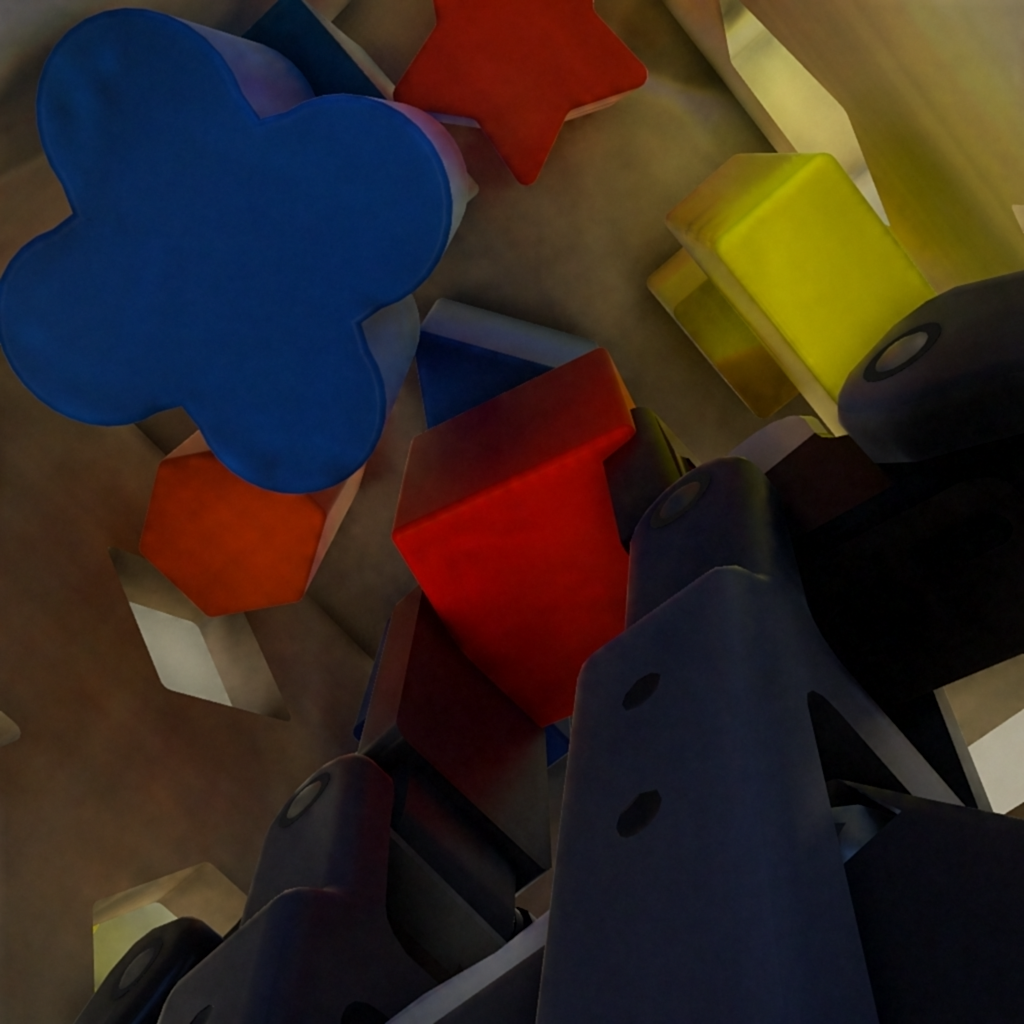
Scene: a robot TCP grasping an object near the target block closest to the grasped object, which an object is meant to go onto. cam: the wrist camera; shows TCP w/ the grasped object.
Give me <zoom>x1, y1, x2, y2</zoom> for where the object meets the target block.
<zoom>340, 210, 790, 660</zoom>
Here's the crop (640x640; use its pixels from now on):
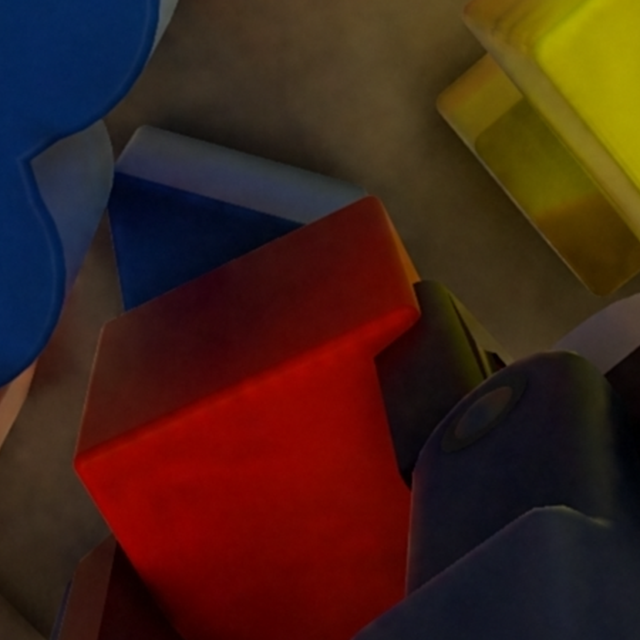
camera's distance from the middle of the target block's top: 16.0 cm
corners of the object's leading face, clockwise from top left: (98, 324), (374, 185), (507, 457), (243, 579)
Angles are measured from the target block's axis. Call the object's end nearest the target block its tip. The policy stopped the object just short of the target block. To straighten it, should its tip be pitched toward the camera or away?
Its tip should be pitched away from the camera.
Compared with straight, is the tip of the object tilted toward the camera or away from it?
The tip is tilted 2° toward the camera.
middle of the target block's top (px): (271, 355)
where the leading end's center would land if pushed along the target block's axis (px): (302, 354)
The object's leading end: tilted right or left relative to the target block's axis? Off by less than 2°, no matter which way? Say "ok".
ok
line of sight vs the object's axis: 19°
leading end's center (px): (305, 391)
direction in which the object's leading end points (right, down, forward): [0.02, -0.34, 0.94]
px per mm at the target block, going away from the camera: 9.1
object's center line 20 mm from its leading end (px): (310, 466)
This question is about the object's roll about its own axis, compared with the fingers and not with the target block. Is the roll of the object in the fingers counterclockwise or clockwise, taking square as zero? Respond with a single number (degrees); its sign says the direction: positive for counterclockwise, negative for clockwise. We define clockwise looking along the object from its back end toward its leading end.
-14
